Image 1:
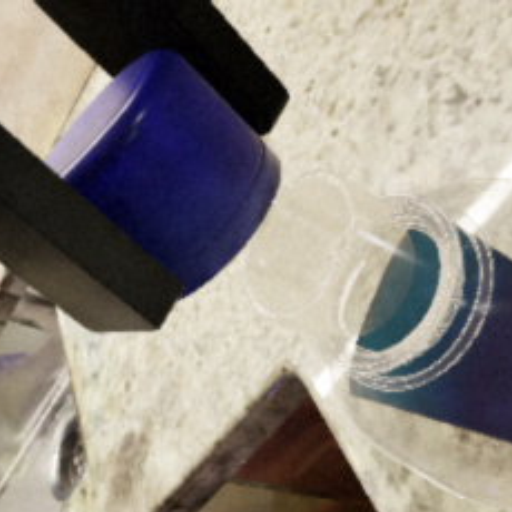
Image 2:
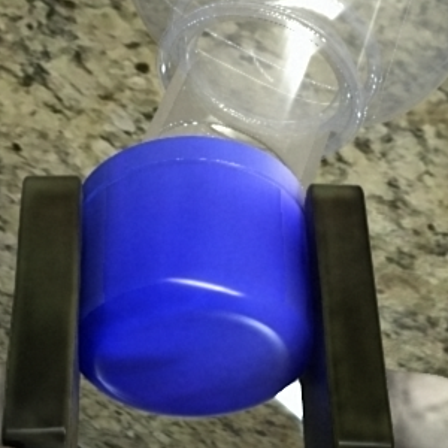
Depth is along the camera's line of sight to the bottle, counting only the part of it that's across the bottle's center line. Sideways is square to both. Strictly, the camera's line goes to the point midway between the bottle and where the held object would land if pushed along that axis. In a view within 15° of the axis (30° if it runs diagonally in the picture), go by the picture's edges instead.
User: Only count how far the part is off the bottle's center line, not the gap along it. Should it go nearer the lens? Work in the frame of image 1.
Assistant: Yes
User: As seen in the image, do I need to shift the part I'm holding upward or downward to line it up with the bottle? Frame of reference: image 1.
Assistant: upward
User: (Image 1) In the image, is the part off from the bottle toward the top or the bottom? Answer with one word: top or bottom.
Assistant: bottom
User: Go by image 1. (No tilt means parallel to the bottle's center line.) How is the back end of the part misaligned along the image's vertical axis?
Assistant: Tilted up
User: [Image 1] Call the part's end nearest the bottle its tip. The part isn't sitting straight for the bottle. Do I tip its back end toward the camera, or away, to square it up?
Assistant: Toward
